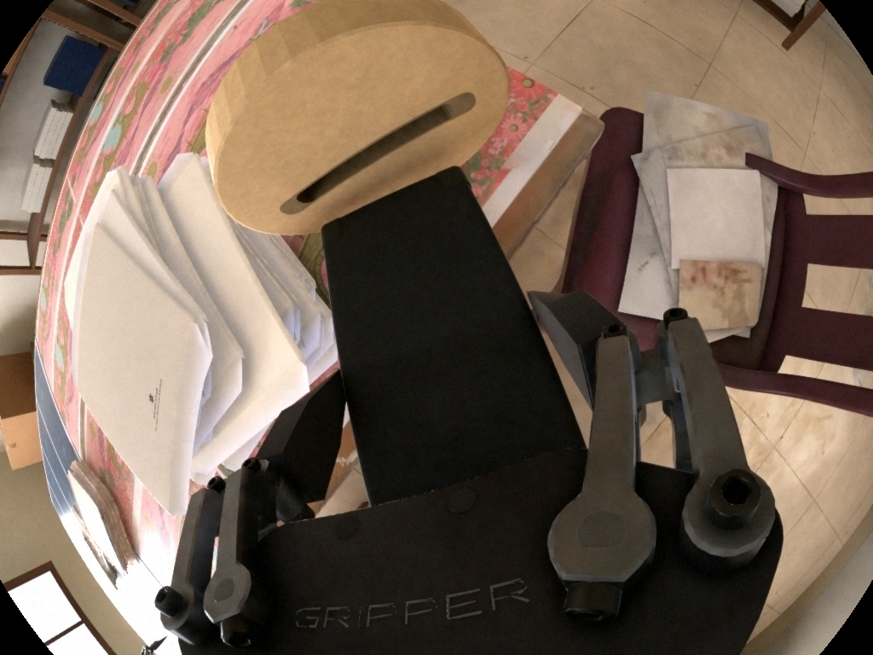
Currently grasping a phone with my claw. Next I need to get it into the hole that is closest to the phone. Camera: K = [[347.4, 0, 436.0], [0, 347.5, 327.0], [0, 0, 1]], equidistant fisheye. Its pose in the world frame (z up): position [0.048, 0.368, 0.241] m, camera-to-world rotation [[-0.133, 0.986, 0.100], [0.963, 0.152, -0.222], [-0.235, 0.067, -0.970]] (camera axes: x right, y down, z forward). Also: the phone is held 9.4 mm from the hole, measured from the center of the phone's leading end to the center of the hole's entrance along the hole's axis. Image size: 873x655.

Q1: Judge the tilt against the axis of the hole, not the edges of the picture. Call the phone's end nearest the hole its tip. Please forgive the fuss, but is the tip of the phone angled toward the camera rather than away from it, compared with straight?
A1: No
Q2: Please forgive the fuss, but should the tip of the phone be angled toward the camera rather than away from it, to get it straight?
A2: Yes
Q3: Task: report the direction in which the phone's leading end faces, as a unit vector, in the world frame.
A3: [-0.77, -0.49, -0.41]
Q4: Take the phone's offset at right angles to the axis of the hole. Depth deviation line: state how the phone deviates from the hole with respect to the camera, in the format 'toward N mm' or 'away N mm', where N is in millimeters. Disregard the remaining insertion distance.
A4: away 31.1 mm
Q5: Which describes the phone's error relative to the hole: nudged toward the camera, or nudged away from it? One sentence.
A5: It's nudged away from the camera.
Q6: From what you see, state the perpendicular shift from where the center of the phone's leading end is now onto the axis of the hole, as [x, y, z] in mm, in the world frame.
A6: [-4.7, 7.0, 30.0]
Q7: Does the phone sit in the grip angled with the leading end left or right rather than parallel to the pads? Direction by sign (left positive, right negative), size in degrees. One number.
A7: -1
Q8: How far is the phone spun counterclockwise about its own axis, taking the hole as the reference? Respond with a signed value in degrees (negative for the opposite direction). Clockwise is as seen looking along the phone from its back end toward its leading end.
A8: -6
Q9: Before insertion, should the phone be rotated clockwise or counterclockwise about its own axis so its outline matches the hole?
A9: Counterclockwise
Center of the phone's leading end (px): [388, 197]
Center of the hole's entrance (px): [372, 153]
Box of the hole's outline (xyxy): [292, 100, 457, 205]
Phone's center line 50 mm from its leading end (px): [410, 270]
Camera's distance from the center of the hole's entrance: 16.2 cm
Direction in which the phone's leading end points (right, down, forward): [-0.27, -0.86, 0.43]
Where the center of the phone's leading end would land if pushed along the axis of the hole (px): [381, 183]
